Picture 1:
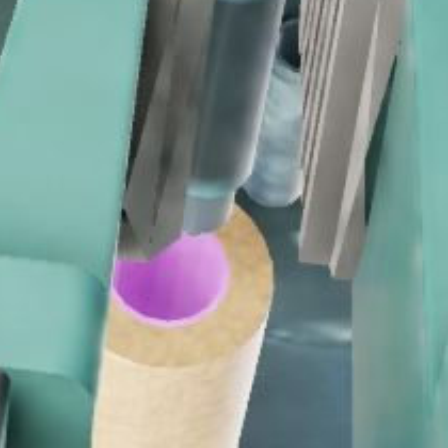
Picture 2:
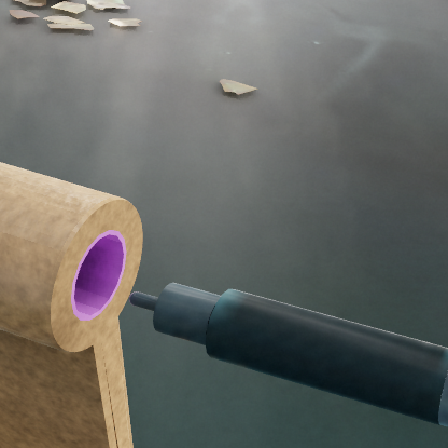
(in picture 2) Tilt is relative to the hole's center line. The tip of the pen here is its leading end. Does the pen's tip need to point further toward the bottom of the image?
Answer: No
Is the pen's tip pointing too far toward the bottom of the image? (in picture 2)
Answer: Yes
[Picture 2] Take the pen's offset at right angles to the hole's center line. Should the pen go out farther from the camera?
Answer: Yes
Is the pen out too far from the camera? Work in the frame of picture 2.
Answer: No
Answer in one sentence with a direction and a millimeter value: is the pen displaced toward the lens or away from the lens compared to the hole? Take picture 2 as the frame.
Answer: It is displaced 1.5 mm toward the lens.
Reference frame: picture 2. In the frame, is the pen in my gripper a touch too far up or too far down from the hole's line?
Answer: down
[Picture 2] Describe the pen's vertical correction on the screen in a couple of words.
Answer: Move it up
